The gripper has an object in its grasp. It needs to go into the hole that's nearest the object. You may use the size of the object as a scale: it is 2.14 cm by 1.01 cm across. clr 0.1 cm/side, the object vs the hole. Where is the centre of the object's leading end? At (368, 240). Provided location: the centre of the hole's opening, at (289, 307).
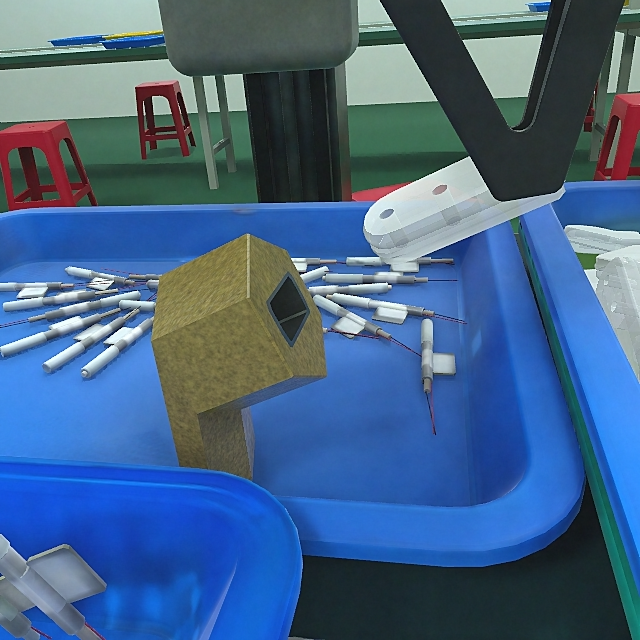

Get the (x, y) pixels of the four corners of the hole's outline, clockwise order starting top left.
(289, 274), (308, 310), (290, 343), (268, 304)

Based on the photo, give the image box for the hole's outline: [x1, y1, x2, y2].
[268, 274, 308, 343]

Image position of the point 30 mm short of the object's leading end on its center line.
(477, 192)

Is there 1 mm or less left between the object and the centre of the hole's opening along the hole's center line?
no

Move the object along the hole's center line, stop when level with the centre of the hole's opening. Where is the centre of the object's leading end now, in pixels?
(278, 280)

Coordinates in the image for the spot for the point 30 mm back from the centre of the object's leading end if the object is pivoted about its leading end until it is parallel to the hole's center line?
(477, 191)

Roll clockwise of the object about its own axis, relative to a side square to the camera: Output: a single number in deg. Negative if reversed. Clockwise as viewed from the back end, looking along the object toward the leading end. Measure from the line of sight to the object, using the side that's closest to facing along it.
-30

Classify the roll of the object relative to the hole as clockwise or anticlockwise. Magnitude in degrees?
anticlockwise, 18°

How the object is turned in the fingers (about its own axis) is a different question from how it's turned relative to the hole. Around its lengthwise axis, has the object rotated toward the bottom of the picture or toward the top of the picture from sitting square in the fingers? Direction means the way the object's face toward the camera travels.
down
